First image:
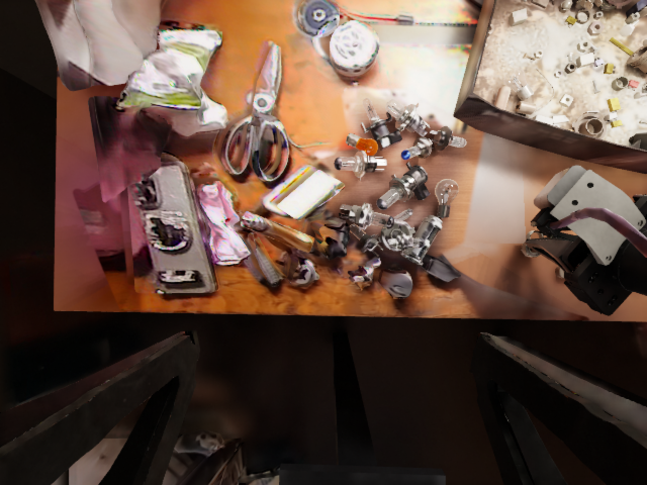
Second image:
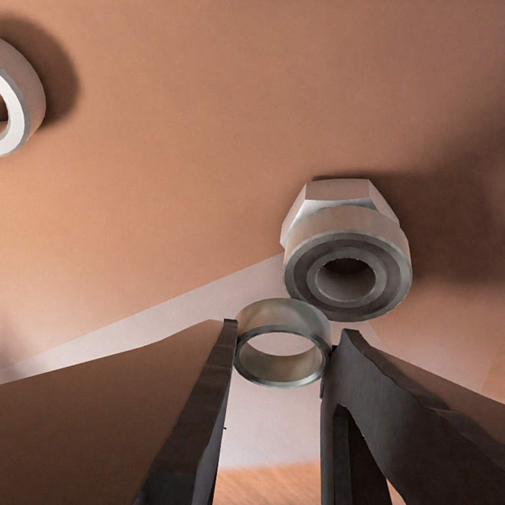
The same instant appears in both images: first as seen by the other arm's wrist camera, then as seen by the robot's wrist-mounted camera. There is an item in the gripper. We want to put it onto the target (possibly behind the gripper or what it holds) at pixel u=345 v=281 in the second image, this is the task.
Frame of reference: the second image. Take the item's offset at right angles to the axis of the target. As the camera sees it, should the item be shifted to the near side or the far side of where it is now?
the near side

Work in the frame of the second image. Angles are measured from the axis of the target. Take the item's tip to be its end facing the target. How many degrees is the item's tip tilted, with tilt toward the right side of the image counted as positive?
-4°

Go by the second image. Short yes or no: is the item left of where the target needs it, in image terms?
Yes
